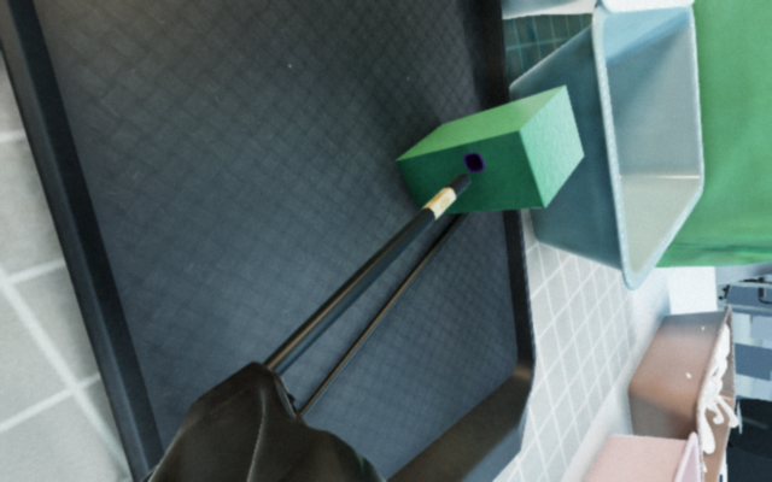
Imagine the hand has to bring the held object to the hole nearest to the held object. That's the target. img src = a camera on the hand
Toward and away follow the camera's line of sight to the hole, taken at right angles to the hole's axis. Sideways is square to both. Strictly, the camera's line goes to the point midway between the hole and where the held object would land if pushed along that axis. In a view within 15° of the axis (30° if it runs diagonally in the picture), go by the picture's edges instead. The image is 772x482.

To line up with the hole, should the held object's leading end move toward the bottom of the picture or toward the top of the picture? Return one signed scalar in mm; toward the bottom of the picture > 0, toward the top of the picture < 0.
-3
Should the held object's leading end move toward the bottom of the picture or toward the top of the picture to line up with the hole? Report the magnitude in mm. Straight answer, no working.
up, 3 mm
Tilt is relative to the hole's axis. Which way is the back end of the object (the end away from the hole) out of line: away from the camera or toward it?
Toward it
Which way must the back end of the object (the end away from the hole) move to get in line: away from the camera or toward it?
Away from the camera
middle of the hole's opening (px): [474, 162]
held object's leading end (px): [464, 178]
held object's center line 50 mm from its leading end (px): [413, 229]
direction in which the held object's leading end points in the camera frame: [0.59, -0.56, 0.58]
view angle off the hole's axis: 41°
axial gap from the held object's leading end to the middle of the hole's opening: 14 mm
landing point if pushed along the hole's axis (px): [478, 165]
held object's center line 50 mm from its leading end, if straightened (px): [408, 233]
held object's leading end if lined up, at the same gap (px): [460, 175]
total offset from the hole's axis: 3 mm
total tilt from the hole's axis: 6°
